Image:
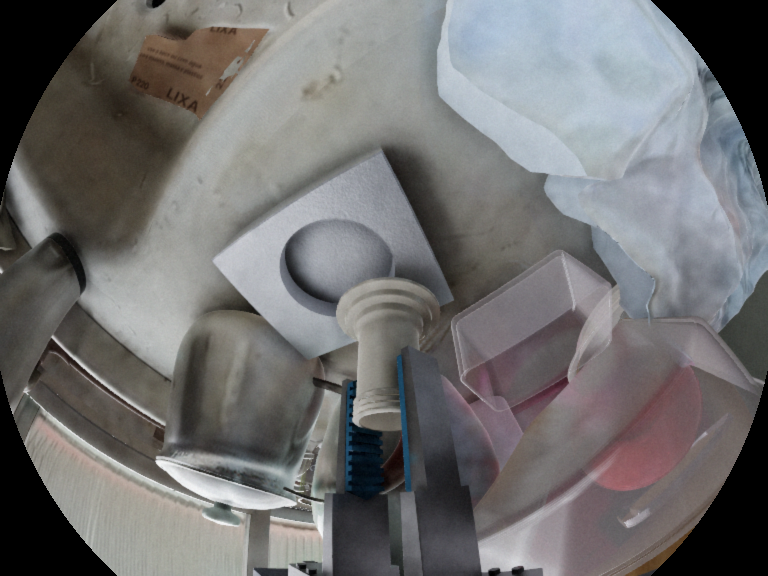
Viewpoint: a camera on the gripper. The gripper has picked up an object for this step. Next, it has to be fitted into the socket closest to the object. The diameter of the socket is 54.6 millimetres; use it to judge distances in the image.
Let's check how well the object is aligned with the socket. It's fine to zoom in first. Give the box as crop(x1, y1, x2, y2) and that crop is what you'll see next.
crop(210, 130, 560, 480)
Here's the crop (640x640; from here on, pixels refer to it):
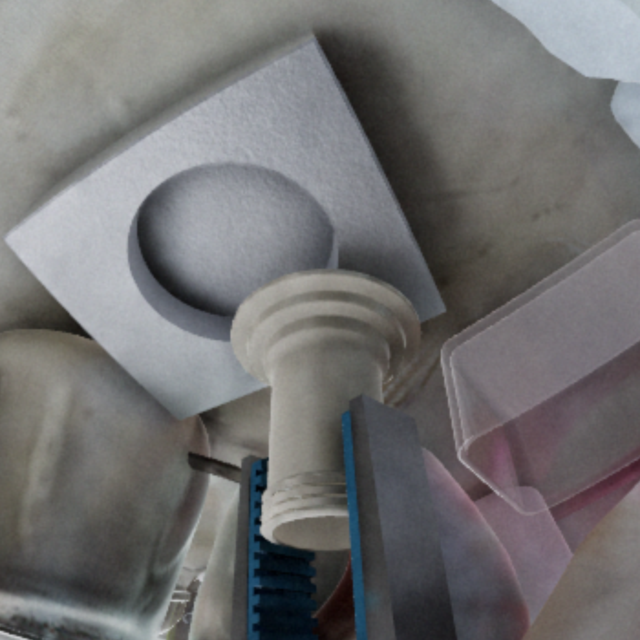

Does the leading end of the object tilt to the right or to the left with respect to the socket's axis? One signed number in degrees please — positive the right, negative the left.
3.6

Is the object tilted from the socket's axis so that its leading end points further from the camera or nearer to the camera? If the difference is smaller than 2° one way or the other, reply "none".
nearer

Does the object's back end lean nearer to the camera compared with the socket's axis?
no

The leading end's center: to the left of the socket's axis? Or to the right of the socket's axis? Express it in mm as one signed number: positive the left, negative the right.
-24.4

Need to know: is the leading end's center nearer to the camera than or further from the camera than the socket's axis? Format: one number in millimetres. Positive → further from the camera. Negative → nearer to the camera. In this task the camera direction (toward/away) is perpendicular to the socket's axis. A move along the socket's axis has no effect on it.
20.4

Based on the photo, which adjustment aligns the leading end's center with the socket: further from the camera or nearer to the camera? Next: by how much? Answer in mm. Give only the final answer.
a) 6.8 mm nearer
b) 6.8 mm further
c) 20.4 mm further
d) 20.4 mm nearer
d

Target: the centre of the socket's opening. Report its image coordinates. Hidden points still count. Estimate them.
(231,262)

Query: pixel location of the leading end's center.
(325,339)

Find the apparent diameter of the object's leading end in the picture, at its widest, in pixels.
188 px

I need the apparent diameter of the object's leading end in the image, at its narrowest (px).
124 px

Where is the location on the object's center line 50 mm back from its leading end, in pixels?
(329,517)

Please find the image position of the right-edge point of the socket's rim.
(338,260)

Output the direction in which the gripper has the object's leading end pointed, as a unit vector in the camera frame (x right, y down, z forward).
[-0.01, -0.69, 0.73]

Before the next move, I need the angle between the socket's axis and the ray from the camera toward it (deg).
33.3°

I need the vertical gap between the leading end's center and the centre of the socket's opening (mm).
7.5 mm

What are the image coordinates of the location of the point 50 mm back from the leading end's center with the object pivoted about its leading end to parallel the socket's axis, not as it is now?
(347,504)

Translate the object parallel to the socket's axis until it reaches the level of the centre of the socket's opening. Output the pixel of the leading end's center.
(323,321)
